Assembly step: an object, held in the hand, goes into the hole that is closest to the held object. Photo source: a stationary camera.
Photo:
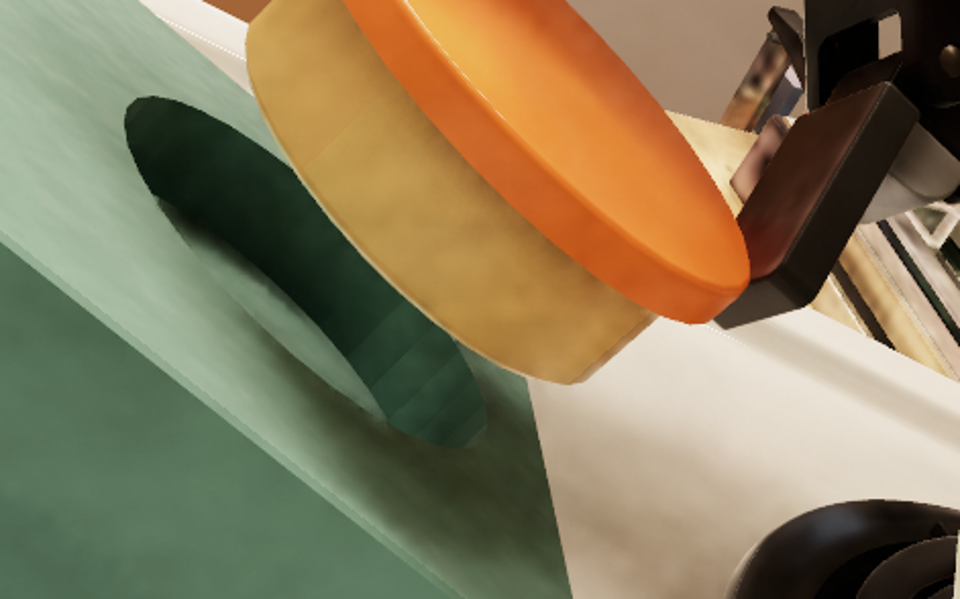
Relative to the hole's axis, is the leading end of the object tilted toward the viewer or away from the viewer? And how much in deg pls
4° away

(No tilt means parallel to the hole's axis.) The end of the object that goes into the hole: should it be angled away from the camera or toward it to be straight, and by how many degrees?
Toward the camera, 4°

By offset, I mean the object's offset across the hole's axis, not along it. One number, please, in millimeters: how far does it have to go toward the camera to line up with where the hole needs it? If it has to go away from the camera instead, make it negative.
-9.0 mm

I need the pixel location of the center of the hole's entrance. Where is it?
x=310, y=267

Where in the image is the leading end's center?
x=416, y=202

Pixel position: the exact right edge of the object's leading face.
x=582, y=377

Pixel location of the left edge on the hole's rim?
x=136, y=98

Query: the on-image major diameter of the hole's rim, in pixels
486

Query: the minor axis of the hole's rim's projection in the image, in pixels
138

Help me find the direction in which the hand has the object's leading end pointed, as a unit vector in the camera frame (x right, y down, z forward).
[-0.68, 0.65, 0.34]

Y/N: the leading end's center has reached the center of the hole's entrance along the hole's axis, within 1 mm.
no

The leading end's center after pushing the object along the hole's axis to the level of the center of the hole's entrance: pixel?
x=320, y=301
